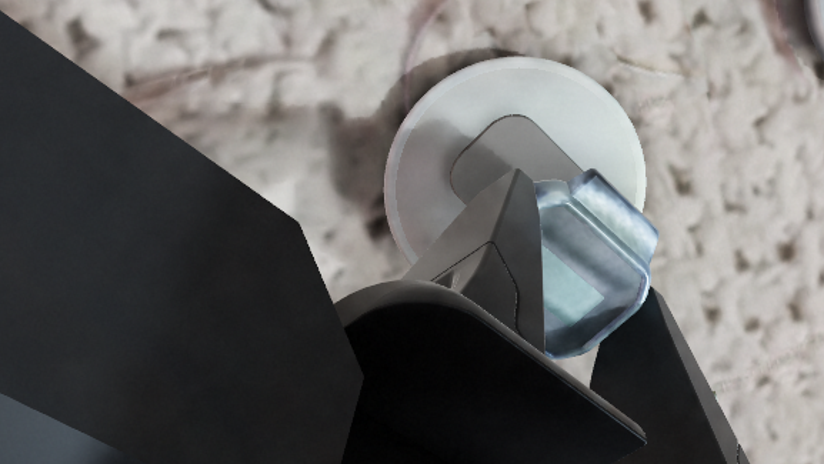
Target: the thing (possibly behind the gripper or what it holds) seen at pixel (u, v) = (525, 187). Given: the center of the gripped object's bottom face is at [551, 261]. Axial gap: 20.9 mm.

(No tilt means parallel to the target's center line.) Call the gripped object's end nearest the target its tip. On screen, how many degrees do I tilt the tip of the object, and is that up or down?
22°, down
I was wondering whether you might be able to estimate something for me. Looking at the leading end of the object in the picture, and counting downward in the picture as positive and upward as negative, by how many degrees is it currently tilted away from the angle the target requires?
-22°
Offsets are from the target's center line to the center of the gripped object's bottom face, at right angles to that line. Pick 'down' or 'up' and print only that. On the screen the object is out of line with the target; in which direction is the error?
down
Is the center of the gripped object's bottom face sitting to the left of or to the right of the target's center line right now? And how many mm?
3 mm right
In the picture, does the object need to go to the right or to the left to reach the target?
It needs to go to the left.
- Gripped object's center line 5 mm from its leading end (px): [555, 276]
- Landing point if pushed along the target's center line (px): [540, 239]
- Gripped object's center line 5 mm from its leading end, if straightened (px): [554, 267]
